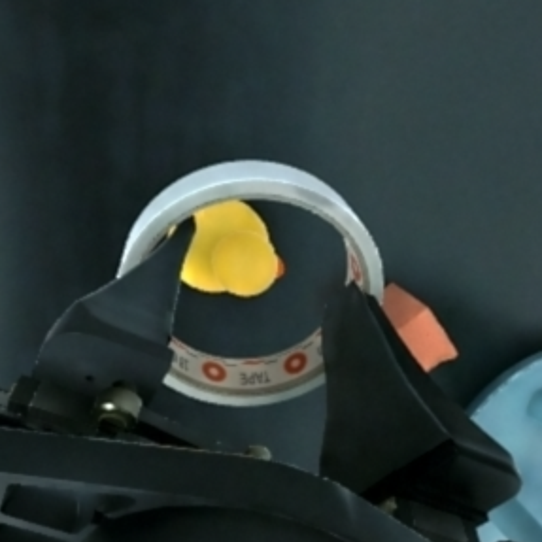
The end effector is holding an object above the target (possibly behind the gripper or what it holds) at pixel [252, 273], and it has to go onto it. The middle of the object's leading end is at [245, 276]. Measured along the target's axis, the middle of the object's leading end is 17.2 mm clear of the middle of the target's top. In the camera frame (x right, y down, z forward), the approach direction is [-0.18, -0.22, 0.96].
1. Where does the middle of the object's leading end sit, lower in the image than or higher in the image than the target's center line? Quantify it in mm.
Higher, 6 mm
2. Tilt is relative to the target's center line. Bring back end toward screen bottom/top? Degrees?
Toward screen top, 10.9°
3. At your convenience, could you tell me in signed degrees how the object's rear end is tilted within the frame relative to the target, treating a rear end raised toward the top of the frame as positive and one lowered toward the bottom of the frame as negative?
-10.9°
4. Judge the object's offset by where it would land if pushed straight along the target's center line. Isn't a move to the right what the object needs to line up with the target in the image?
Yes
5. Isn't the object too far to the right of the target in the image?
No
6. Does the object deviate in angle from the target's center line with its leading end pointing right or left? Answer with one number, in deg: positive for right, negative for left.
7.7
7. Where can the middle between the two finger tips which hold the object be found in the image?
[260, 268]
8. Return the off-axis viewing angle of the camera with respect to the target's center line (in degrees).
25.5°
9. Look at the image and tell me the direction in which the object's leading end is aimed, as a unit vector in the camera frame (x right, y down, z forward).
[-0.04, -0.40, 0.92]
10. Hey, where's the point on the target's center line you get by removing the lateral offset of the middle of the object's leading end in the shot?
[264, 289]
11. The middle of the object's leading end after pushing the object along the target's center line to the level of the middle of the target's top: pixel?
[235, 261]
